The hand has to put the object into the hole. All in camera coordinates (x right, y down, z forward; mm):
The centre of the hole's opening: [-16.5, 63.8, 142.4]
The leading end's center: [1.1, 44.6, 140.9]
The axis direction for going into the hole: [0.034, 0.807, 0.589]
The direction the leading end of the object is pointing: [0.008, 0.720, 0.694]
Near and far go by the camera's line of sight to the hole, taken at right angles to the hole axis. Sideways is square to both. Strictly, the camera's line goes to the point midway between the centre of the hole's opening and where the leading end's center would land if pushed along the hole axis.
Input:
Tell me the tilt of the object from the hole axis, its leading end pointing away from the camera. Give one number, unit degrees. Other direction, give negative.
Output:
7.9

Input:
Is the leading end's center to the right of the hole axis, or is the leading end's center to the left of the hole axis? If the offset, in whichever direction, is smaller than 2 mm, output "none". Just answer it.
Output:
right

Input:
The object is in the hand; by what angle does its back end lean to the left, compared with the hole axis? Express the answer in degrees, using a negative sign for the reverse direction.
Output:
-0.4

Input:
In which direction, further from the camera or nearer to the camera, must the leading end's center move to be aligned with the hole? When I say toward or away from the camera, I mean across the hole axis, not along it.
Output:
nearer
